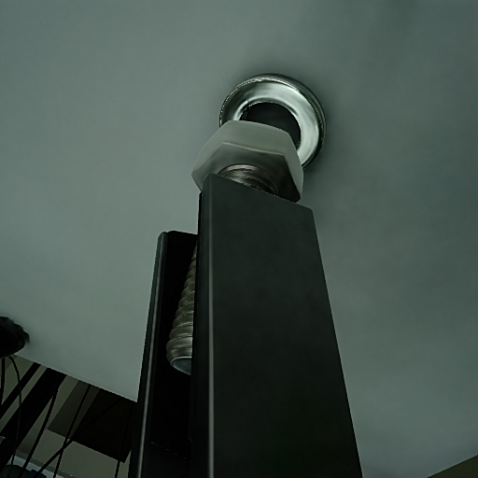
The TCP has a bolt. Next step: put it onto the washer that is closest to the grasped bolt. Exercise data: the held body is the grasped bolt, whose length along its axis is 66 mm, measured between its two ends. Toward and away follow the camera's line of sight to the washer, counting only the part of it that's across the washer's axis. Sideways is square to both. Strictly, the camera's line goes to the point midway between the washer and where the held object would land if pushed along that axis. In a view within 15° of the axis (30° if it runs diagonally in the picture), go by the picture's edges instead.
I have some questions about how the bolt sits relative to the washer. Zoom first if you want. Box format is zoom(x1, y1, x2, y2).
zoom(180, 60, 380, 260)
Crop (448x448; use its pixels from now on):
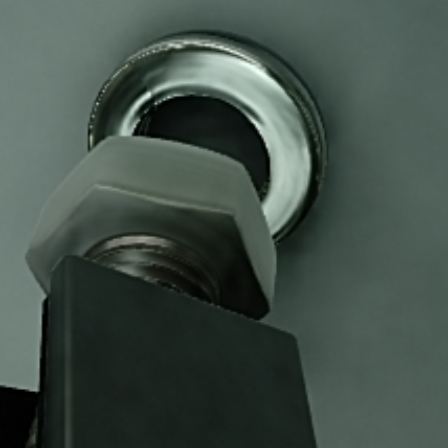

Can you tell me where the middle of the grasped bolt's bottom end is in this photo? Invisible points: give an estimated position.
[160, 227]

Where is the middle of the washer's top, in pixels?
[198, 163]

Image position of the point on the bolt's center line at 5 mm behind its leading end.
[155, 251]

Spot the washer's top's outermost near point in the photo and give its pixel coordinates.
[255, 58]

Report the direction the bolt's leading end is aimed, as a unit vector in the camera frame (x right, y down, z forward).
[0.17, -0.79, 0.58]

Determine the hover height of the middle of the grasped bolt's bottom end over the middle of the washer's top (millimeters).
15.5 mm

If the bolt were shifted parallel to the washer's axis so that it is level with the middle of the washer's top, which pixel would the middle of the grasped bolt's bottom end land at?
[190, 172]

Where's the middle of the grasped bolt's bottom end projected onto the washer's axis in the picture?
[168, 218]

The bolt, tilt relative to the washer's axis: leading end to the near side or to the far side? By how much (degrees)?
Near side, 4 deg

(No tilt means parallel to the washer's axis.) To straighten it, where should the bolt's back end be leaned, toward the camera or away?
It should be leaned toward the camera.

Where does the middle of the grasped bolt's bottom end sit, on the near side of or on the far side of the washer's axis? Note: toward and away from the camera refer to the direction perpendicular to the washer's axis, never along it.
Far side

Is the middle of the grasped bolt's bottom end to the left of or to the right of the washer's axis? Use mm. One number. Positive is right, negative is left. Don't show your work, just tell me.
-0.4
